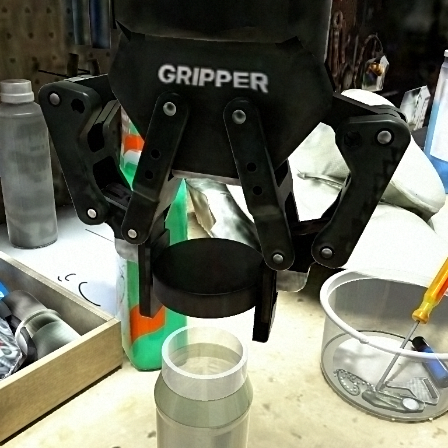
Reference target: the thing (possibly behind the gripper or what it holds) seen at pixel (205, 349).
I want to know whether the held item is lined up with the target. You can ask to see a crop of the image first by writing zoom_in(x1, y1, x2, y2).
zoom_in(80, 200, 260, 380)
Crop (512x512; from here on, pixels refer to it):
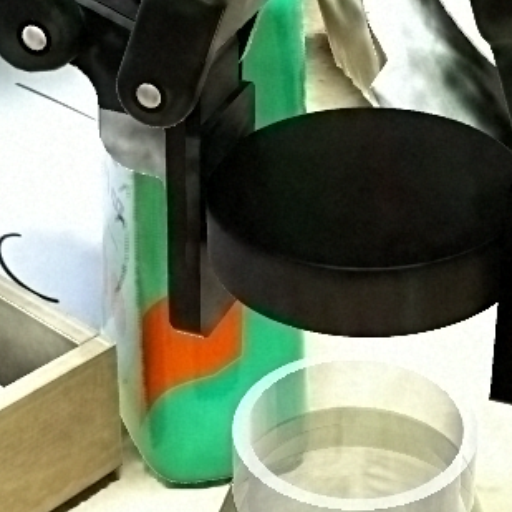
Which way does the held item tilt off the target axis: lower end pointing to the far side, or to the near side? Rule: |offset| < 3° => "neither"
neither
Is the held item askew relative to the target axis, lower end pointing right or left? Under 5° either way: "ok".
ok
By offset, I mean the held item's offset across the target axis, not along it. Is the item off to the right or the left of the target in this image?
The right
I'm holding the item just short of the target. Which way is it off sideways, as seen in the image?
Right.
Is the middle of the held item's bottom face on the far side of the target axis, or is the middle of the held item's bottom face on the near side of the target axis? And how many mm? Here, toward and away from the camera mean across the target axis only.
2.5 mm to the far side
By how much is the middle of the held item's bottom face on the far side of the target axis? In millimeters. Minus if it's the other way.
2.5
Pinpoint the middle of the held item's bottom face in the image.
[369, 242]
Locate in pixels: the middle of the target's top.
[356, 424]
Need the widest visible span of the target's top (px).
244
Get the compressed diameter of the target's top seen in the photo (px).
157
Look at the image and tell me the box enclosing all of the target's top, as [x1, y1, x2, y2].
[233, 352, 477, 509]
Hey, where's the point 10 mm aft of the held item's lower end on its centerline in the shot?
[369, 186]
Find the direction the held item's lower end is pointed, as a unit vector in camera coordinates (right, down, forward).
[-0.02, 0.90, 0.43]
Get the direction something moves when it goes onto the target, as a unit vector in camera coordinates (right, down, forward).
[-0.04, 0.91, 0.41]
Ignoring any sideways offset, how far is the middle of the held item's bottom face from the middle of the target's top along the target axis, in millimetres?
33.1 mm
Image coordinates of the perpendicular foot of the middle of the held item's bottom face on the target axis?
[361, 250]
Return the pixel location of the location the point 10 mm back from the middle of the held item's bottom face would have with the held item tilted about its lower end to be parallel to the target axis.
[371, 186]
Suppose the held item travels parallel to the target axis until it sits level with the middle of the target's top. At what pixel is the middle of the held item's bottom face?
[363, 415]
